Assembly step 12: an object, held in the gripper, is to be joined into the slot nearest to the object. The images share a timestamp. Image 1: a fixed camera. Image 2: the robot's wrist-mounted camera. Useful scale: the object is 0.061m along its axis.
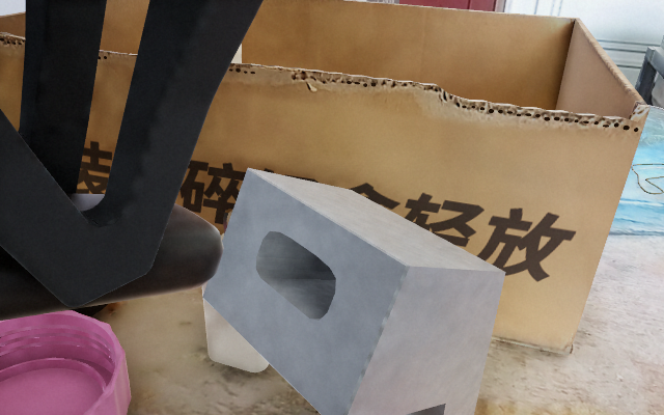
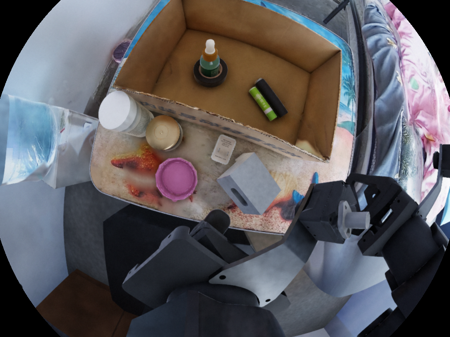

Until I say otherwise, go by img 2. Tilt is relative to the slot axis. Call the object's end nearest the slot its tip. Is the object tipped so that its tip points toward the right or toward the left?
Its tip points toward the left.

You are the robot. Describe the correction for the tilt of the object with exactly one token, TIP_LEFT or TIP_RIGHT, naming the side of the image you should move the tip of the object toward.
TIP_RIGHT

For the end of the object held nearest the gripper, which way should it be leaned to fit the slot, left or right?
left

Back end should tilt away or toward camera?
toward

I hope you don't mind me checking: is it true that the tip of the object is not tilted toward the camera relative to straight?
No

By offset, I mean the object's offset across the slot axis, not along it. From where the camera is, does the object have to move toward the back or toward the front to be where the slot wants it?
back

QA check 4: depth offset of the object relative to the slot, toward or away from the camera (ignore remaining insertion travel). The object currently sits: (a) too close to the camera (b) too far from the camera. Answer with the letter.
a

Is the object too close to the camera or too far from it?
Too close
